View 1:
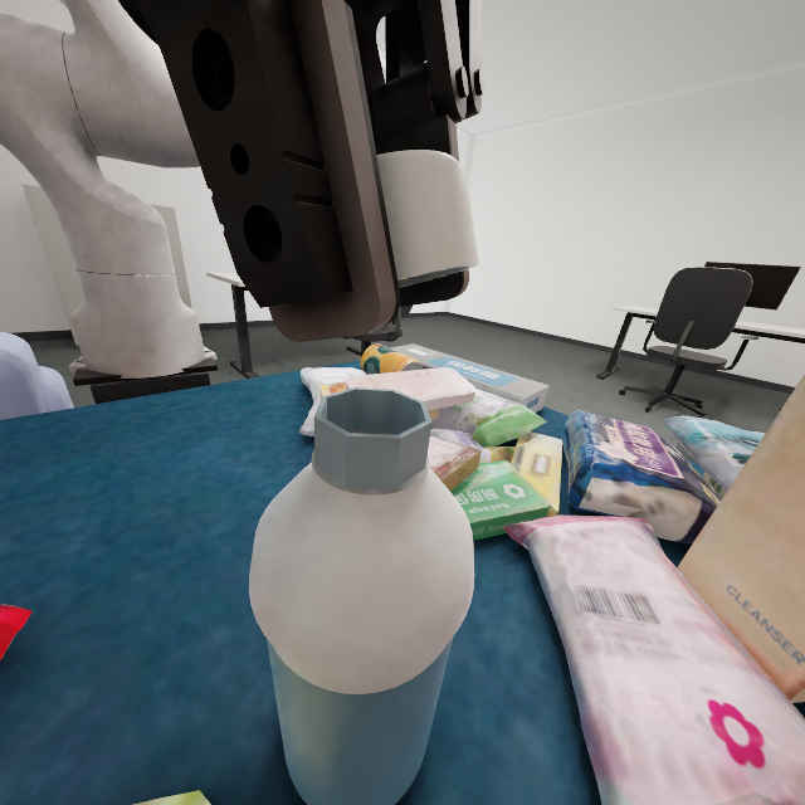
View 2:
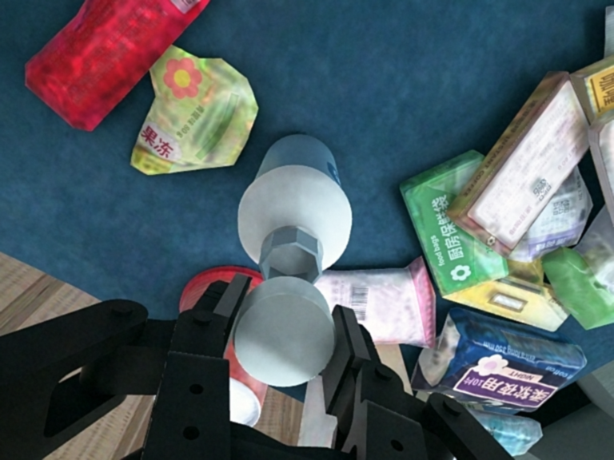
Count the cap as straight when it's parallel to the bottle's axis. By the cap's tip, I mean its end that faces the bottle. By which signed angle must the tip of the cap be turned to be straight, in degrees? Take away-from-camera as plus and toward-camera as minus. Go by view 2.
-19.2°
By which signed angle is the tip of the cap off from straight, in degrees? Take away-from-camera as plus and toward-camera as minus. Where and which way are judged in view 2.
+19.2°
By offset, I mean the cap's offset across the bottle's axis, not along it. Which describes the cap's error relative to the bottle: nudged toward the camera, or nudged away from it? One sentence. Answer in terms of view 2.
It's nudged away from the camera.
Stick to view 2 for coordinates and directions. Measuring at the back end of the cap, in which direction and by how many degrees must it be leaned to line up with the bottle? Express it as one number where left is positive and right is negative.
+1.7°
